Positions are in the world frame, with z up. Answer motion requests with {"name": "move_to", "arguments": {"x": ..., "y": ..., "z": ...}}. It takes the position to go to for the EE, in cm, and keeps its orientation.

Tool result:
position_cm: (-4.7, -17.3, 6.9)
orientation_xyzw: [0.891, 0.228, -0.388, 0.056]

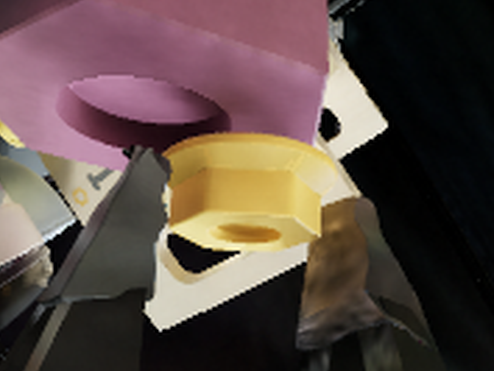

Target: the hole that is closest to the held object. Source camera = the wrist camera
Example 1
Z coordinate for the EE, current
6.9
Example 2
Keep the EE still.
{"name": "move_to", "arguments": {"x": -4.7, "y": -17.3, "z": 6.9}}
